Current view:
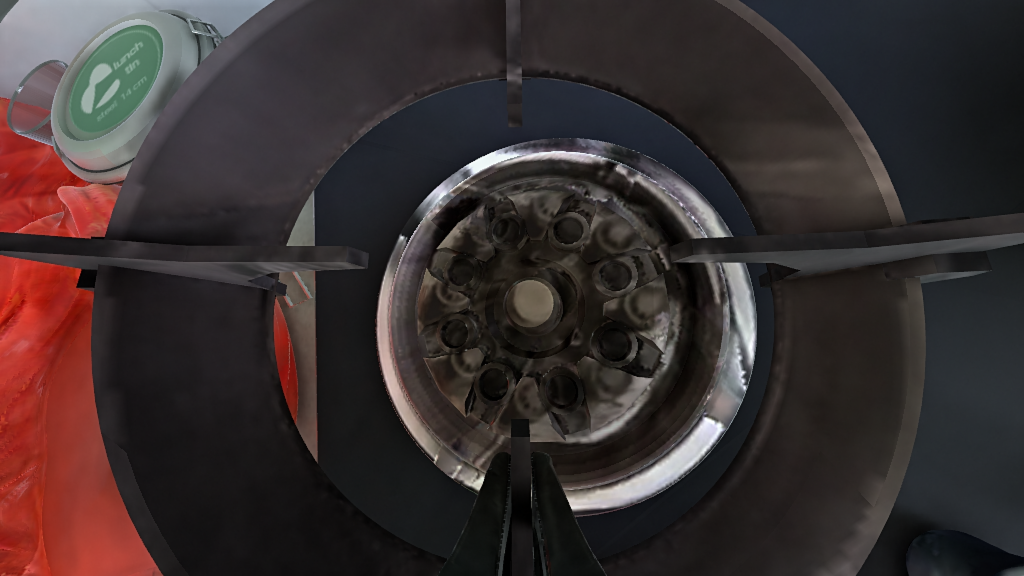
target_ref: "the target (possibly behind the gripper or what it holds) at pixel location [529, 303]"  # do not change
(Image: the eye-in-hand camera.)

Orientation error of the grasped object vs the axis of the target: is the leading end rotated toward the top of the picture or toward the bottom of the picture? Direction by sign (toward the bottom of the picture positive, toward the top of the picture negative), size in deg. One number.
1
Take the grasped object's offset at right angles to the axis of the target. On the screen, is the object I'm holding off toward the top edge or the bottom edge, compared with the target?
top
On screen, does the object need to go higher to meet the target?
No
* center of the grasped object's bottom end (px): [518, 287]
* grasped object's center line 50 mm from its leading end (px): [517, 248]
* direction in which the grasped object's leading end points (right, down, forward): [0.03, 0.21, 0.98]
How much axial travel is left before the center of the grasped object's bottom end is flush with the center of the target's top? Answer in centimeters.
Unclear from nearly end-on: probably 3.2 to 5 cm. A side view would settle it.
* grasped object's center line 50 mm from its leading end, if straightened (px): [485, 253]
